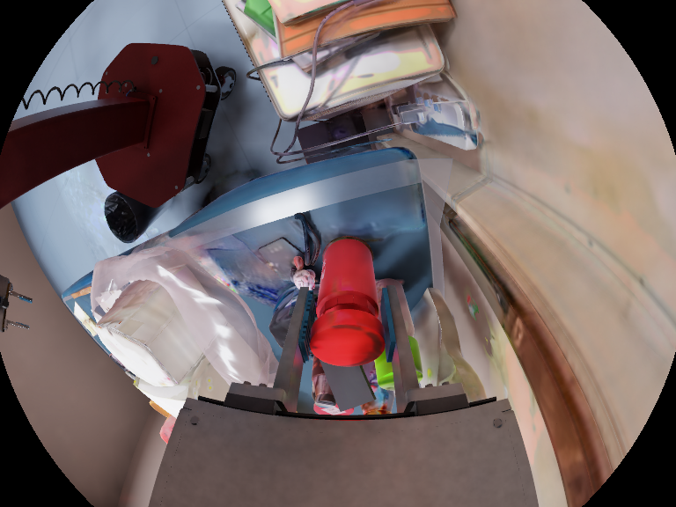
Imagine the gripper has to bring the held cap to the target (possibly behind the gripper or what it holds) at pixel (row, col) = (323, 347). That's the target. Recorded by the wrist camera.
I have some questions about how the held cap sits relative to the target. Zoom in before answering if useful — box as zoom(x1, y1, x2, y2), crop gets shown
zoom(270, 250, 390, 370)
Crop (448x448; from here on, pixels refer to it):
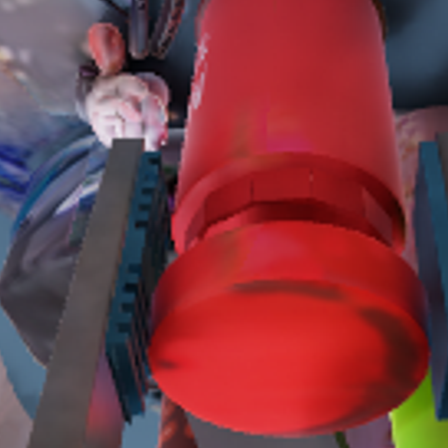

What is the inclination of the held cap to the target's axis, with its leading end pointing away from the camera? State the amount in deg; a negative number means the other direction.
-1

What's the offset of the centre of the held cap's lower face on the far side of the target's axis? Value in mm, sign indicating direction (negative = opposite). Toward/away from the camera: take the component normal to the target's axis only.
-9.4

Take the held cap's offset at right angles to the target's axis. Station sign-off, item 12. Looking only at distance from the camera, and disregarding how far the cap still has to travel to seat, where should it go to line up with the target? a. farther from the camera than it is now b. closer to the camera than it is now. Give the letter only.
a
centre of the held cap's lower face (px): [289, 312]
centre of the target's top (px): [289, 273]
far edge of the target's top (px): [289, 337]
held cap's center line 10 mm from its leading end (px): [289, 359]
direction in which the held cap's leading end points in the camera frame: [0.04, -0.54, 0.84]
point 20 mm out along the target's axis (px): [288, 356]
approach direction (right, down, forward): [0.04, -0.53, 0.85]
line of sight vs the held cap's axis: 52 degrees
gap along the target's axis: 17.4 mm
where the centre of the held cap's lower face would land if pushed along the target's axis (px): [290, 240]
